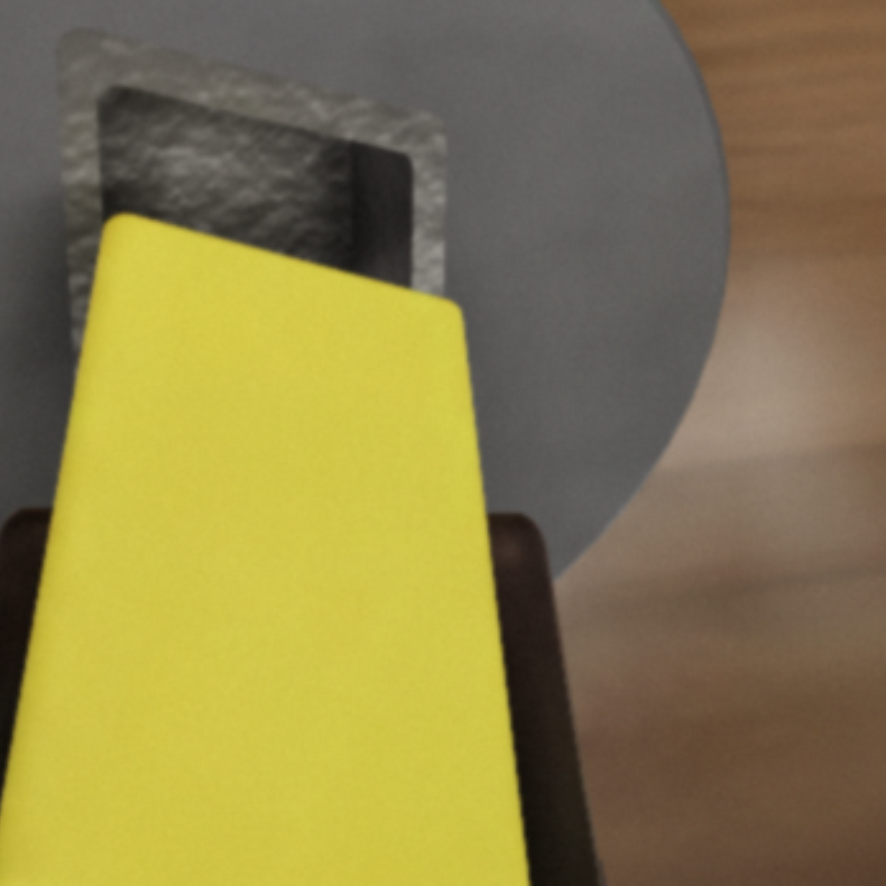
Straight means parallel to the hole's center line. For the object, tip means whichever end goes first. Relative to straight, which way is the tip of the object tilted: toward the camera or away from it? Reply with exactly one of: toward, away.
toward
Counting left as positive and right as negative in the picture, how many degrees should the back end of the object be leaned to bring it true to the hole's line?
-16°
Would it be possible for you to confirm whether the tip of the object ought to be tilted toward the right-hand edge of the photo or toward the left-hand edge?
It ought to be tilted toward the left-hand edge.
